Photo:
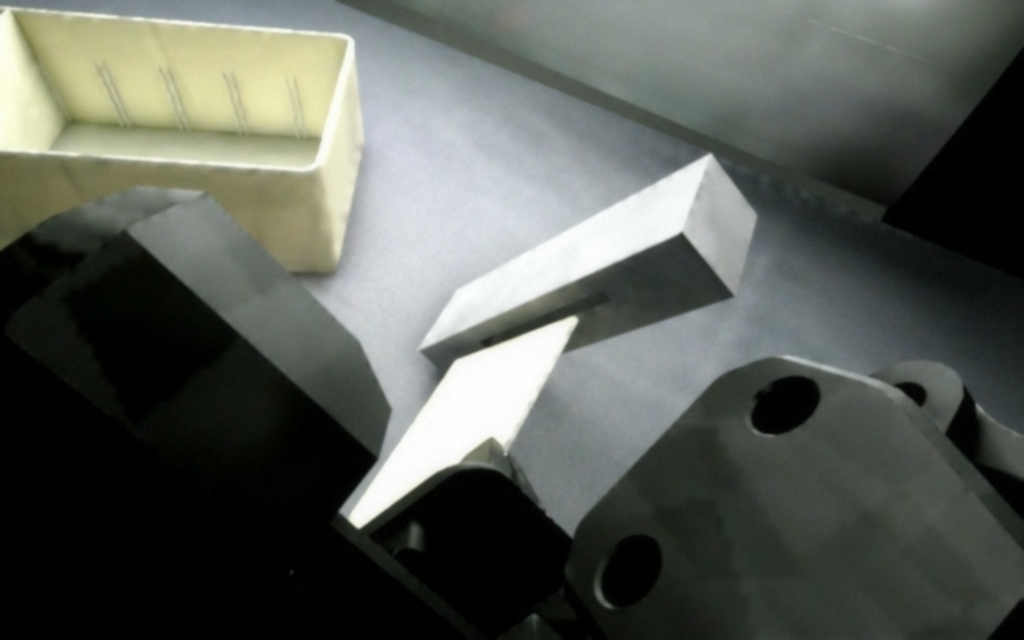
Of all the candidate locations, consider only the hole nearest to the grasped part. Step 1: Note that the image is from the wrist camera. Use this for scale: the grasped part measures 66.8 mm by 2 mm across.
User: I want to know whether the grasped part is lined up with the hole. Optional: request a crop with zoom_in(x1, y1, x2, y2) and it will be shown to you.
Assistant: zoom_in(390, 200, 730, 540)
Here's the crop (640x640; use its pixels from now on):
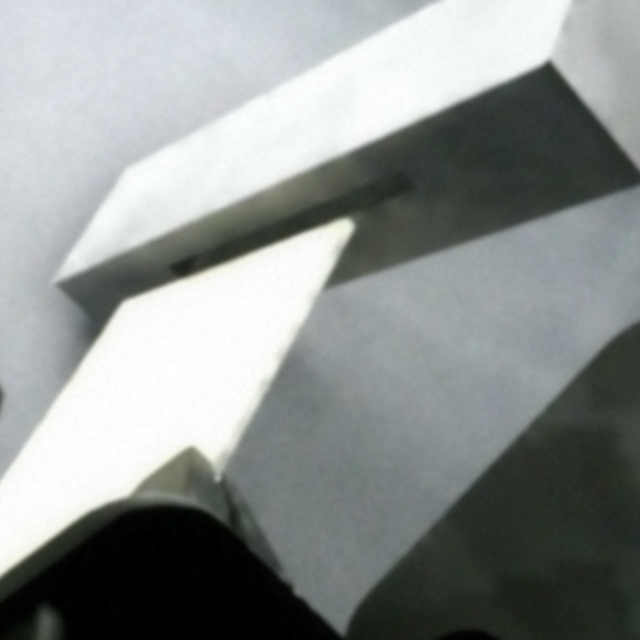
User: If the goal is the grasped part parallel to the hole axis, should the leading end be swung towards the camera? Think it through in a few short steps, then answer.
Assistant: If it were straight, the grasped part would be seen about 55° from end-on
It's seen about 53° from end-on
Its rear end leans 55 - 53 = 2° towards the camera, so its leading end points away from the camera
=> yes
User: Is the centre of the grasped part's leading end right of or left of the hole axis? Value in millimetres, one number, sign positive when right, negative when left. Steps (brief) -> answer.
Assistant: Leading end at (228,267), hole at (279,231)
Gap along the axis ≈ 11.5 mm
Pushed straight in, it lands at (250,226)
Its miss has a component of 27.9 px left
Scale that way ≈ 5.01 px/mm
Offset = 27.9 / 5.01 = 5.6 mm
=> -5.6
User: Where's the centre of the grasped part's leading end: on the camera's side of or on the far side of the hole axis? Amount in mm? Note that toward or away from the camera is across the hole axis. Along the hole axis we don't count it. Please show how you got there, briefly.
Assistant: Leading end at (228,267), hole at (279,231)
Gap along the axis ≈ 11.5 mm
Pushed straight in, it lands at (250,226)
Its miss has a component of 9.3 px away from the camera
Scale that way ≈ 3.04 px/mm
Offset = 9.3 / 3.04 = 3.1 mm
=> far side, 3.1 mm
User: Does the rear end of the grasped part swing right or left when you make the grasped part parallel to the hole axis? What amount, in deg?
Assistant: right, 2 deg
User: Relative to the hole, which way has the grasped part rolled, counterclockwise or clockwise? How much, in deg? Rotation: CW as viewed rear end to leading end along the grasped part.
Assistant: clockwise, 1 deg
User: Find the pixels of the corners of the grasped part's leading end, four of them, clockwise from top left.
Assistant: (125,301), (346,218), (353,226), (131,307)
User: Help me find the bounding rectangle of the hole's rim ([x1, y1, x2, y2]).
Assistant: [167, 170, 418, 281]
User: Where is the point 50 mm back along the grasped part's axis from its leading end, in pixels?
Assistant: (102,469)
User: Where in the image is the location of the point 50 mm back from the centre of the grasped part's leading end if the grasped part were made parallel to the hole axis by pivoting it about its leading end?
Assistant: (112,479)
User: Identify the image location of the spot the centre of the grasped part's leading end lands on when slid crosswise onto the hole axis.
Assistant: (257,273)
